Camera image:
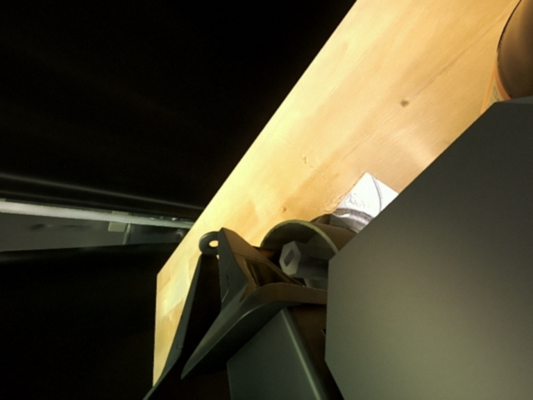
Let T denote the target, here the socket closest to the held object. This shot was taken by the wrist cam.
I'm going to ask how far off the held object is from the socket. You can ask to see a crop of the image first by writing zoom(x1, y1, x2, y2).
zoom(240, 200, 340, 300)
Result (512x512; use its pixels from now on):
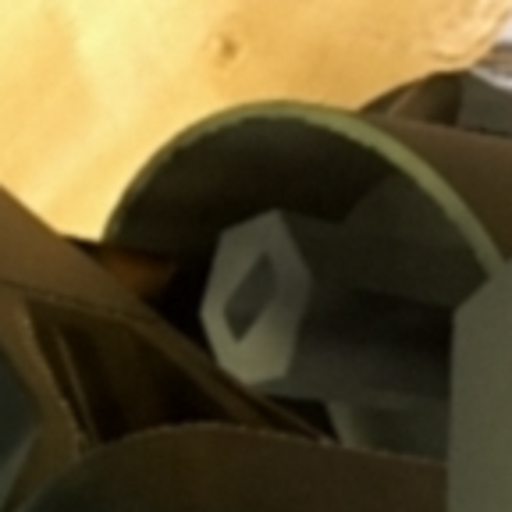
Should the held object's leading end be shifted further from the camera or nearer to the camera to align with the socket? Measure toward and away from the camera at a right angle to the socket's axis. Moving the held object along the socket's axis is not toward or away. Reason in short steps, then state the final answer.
Leading end at (168, 279), socket at (250, 297)
Gap along the axis ≈ 13.2 mm
Pushed straight in, it lands at (239, 292)
Its miss has a component of 11.8 px further from the camera
Scale that way ≈ 3.83 px/mm
Offset = 11.8 / 3.83 = 3.1 mm
Answer: nearer
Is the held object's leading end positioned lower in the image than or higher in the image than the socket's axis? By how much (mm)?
higher, 0.4 mm
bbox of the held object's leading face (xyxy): [155, 258, 181, 299]
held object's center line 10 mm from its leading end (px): (111, 269)
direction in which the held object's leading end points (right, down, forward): [0.85, 0.29, 0.43]
